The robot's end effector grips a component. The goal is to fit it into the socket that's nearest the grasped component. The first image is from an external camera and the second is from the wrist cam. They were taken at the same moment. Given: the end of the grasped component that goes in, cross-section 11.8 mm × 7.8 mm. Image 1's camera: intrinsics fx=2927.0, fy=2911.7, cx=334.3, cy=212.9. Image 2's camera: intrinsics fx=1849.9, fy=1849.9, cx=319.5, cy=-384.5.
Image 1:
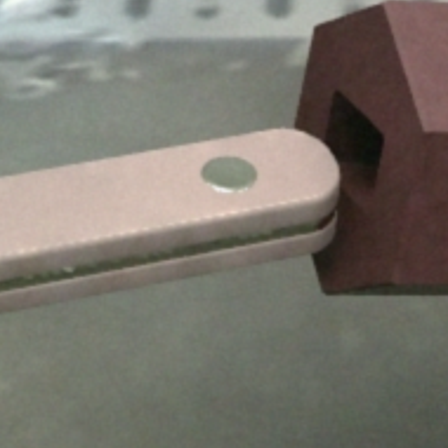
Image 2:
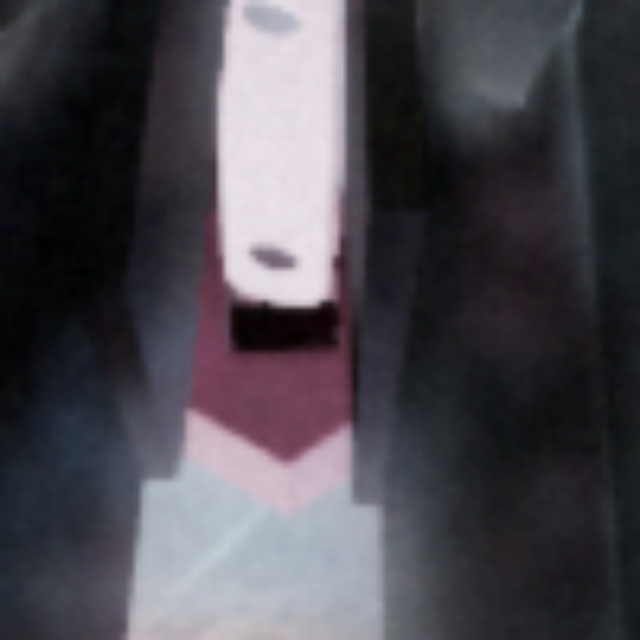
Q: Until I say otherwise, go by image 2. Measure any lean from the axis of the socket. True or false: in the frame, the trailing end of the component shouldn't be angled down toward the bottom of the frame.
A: False

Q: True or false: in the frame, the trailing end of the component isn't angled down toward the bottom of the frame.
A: True

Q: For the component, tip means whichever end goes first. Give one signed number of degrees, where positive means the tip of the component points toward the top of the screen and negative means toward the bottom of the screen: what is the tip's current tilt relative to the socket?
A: -12

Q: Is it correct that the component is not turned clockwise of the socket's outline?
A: No

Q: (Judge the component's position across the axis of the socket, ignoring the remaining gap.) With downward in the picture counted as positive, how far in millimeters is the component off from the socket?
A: -4 mm
